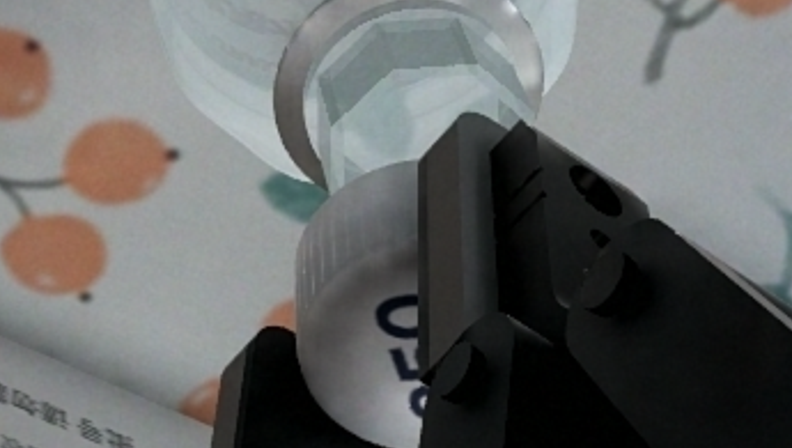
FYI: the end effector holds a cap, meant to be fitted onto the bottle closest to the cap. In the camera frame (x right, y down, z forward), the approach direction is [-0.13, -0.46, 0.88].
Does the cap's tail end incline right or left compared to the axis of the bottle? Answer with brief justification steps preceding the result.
Leading end at [427, 268]
10 mm back along its center line: [434, 325]
If it were straight, that would be at [444, 322]
The difference has a component of 10.0 px left
At about 9.4 px/mm, that's 10.0 / 9.4 = 1.1 mm
Its tail end leans asin(1.1 / 10) = 6° that way, so its leading end points right
Final answer: Left
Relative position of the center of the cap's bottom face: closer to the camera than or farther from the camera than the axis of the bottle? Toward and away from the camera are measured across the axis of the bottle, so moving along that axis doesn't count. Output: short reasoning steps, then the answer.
Leading end at [427, 268], bottle at [432, 157]
Gap along the axis ≈ 5.7 mm
Pushed straight on, it lands at [418, 239]
Its miss has a component of 73.6 px farther from the camera
Scale that way ≈ 7.37 px/mm
Offset = 73.6 / 7.37 = 10.0 mm
Final answer: Farther
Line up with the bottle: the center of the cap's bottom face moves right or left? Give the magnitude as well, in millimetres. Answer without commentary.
4.4 mm right
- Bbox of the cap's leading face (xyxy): [294, 157, 560, 371]
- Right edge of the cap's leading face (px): [556, 234]
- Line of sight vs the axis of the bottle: 34°
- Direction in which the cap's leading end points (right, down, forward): [-0.03, -0.49, 0.87]
